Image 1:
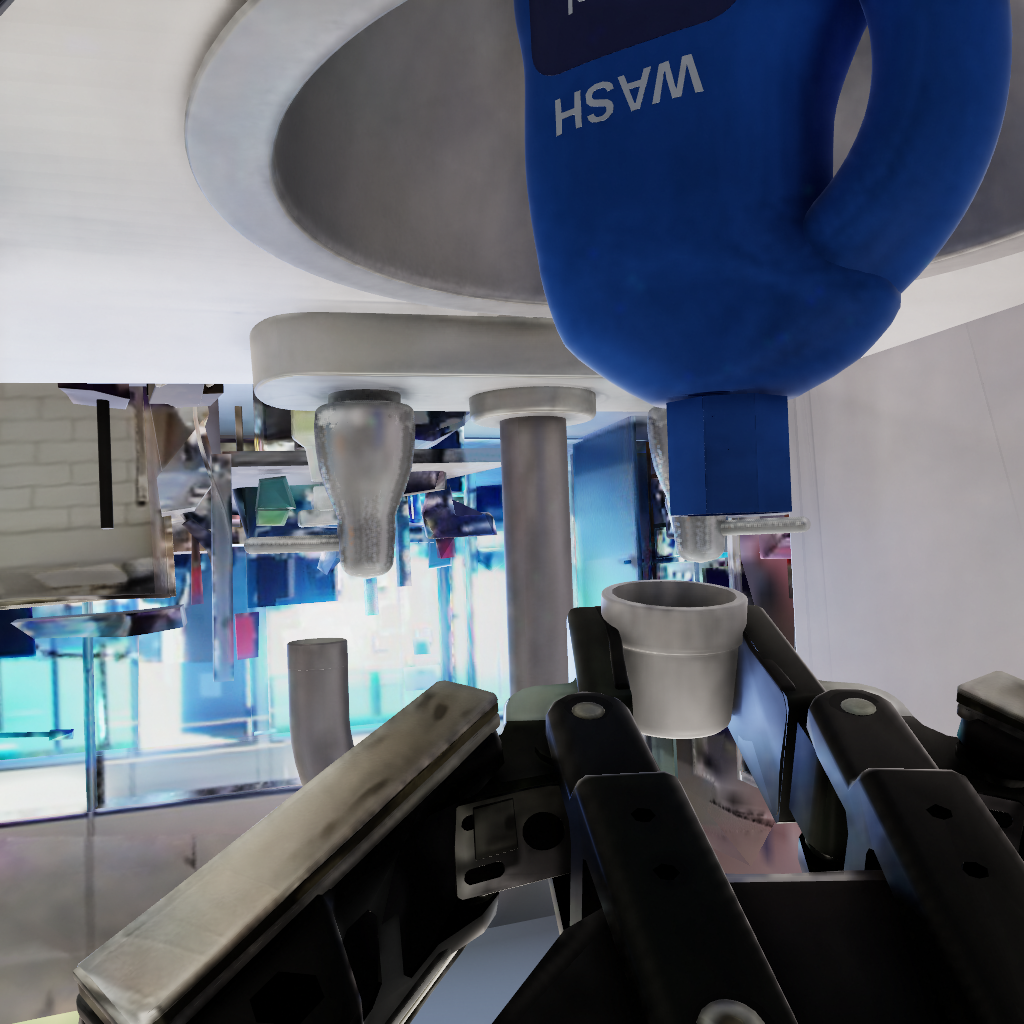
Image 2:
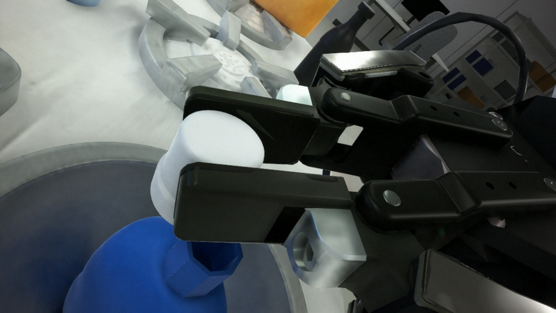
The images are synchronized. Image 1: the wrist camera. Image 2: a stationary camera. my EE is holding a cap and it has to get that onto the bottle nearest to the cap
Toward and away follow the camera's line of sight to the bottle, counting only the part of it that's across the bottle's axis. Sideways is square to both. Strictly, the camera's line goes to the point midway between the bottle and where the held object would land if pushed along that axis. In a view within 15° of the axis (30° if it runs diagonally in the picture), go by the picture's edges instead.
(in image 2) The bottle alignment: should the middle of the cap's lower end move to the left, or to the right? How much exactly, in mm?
right, 14.6 mm
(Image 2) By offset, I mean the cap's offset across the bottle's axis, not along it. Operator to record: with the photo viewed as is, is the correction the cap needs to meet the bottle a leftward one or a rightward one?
Rightward
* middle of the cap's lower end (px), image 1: (673, 593)
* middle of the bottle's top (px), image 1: (729, 514)
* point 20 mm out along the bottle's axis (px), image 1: (735, 637)
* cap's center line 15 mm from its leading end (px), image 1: (671, 675)
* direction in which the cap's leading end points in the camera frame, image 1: [0.01, -0.99, -0.12]
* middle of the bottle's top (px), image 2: (215, 245)
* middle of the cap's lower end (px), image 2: (197, 194)
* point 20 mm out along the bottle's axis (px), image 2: (250, 214)
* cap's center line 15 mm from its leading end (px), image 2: (214, 159)
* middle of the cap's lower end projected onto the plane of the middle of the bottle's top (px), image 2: (178, 216)
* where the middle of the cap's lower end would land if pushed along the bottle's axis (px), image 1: (670, 518)
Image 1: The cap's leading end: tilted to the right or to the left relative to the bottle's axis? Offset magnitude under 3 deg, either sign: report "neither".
right
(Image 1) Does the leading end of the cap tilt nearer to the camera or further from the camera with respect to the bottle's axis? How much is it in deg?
nearer, 9 deg
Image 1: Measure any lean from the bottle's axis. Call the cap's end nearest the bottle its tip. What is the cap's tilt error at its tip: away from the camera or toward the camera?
The tip is off by 9° toward the camera.
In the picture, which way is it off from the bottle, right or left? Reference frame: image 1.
left
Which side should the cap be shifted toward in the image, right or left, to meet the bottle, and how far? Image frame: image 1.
Right, 9.9 mm
